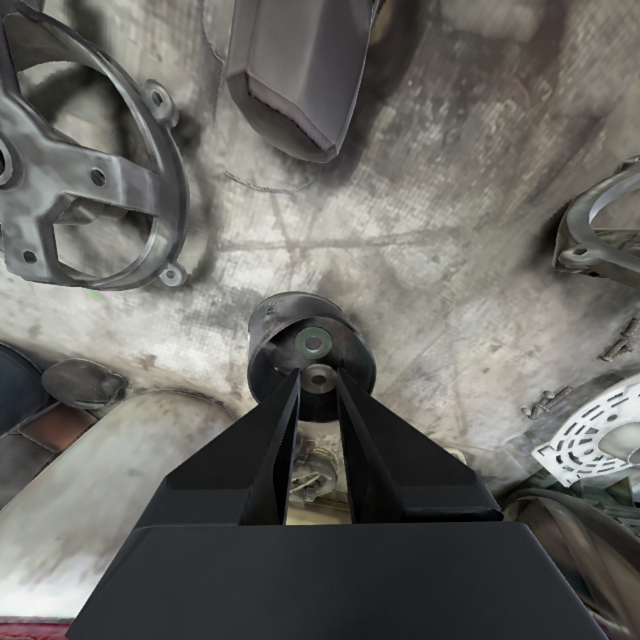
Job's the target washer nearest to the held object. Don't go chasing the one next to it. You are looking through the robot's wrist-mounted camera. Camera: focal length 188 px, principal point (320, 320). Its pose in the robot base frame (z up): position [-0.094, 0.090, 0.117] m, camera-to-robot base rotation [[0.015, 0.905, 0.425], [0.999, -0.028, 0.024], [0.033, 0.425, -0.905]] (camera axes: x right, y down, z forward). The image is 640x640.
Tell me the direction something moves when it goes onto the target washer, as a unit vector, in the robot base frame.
[0.00, 0.00, -1.00]

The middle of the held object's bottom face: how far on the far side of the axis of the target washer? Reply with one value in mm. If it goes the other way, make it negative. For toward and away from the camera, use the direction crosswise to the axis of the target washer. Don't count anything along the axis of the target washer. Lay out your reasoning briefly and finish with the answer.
Leading end at (318, 378), target washer at (314, 343)
Gap along the axis ≈ 23.5 mm
Pushed straight on, it lands at (317, 355)
Its miss has a component of 11.4 px away from the camera
Scale that way ≈ 1.19 px/mm
Offset = 11.4 / 1.19 = 9.6 mm
Final answer: 9.6

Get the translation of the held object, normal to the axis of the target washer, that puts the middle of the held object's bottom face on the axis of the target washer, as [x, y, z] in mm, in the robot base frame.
[-9.6, -2.3, 0.0]

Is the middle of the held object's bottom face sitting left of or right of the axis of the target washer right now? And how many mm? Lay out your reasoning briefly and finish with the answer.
Leading end at (318, 378), target washer at (314, 343)
Gap along the axis ≈ 23.5 mm
Pushed straight on, it lands at (317, 355)
Its miss has a component of 3.3 px right
Scale that way ≈ 1.41 px/mm
Offset = 3.3 / 1.41 = 2.3 mm
Final answer: 2.3 mm right

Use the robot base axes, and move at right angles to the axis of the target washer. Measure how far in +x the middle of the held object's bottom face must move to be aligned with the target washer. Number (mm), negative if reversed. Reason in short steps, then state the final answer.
Move right ≈ -2.3 mm, along [0.00, 1.00, 0.00]
Move away from the camera ≈ -9.6 mm, along [1.00, 0.00, 0.00]
x: -2.3 × 0.0 + -9.6 × 1.0 = -9.6 mm
Final answer: -9.6

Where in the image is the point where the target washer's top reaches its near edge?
(313, 326)

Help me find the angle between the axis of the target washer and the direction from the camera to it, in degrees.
32

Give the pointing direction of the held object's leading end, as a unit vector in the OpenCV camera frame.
[-0.02, -0.51, 0.86]
